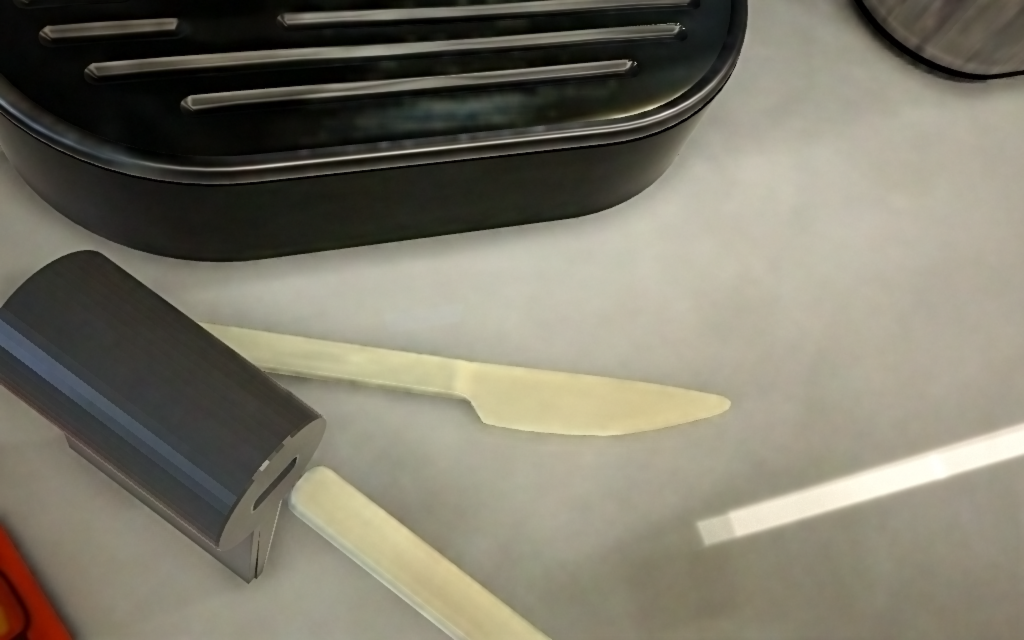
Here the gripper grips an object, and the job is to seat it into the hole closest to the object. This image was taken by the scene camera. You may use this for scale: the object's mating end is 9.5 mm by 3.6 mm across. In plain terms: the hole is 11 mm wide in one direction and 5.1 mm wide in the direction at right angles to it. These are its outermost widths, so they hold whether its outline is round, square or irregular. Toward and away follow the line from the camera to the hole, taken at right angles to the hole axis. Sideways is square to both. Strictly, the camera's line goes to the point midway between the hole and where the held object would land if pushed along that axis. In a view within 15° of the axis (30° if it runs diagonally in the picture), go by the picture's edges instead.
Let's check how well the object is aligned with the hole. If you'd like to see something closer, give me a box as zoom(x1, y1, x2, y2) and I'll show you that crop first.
zoom(210, 320, 480, 590)
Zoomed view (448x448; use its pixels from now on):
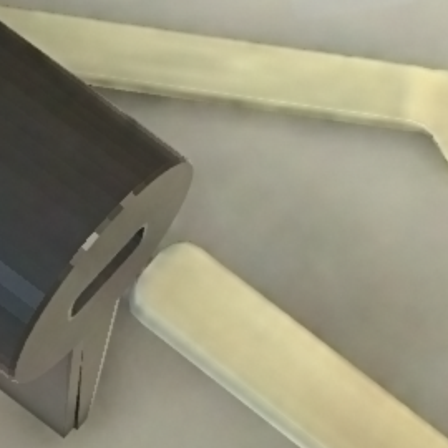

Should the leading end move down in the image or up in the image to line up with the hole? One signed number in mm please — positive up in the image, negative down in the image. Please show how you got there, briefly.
Leading end at [148, 266], hole at [108, 271]
Gap along the axis ≈ 3.3 mm
Pushed straight in, it lands at [122, 247]
Its miss has a component of 27.9 px up in the image
Scale that way ≈ 10.28 px/mm
Offset = 27.9 / 10.28 = 2.7 mm
Answer: -2.7

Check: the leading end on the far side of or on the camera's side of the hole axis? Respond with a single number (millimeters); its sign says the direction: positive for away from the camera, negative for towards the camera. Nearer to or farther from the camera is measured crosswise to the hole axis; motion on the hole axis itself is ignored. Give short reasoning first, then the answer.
Leading end at [148, 266], hole at [108, 271]
Gap along the axis ≈ 3.3 mm
Pushed straight in, it lands at [122, 247]
Its miss has a component of 3.4 px towards the camera
Scale that way ≈ 2.03 px/mm
Offset = 3.4 / 2.03 = 1.7 mm
Answer: -1.7

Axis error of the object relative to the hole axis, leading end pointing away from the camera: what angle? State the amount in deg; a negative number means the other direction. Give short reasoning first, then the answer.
If it were straight, the object would be seen about 79° from end-on
It's seen about 85° from end-on
Its rear end leans 85 - 79 = 6° away from the camera, so its leading end points towards the camera
Answer: -6

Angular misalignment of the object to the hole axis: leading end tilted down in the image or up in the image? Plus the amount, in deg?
Up, 1 degree
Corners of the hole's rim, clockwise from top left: [145, 222], [141, 243], [70, 321], [72, 301]
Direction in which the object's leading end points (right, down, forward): [-0.79, -0.61, 0.02]
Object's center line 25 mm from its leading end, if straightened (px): [348, 414]
